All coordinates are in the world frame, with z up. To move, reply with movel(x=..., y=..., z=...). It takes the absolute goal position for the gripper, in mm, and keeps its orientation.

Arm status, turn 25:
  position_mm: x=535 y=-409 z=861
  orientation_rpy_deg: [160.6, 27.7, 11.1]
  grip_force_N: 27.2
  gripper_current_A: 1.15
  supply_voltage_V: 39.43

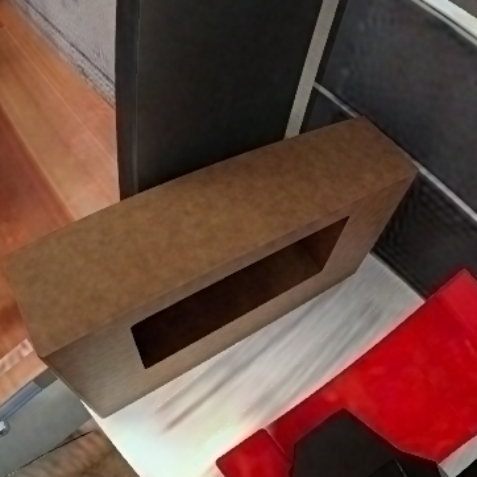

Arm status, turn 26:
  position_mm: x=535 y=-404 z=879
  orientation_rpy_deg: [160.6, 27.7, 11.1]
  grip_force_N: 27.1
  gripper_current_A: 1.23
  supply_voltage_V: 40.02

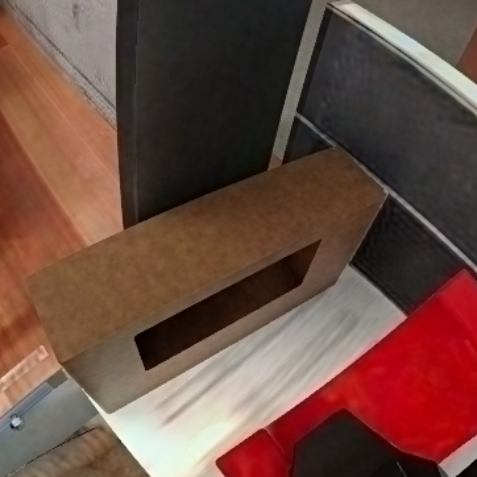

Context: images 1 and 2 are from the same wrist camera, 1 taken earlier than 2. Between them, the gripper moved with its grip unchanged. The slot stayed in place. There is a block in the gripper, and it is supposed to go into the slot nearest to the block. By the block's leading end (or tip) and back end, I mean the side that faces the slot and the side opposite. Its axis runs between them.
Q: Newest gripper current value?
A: 1.23 A

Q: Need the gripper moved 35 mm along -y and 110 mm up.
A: movel(x=535, y=-439, z=989)
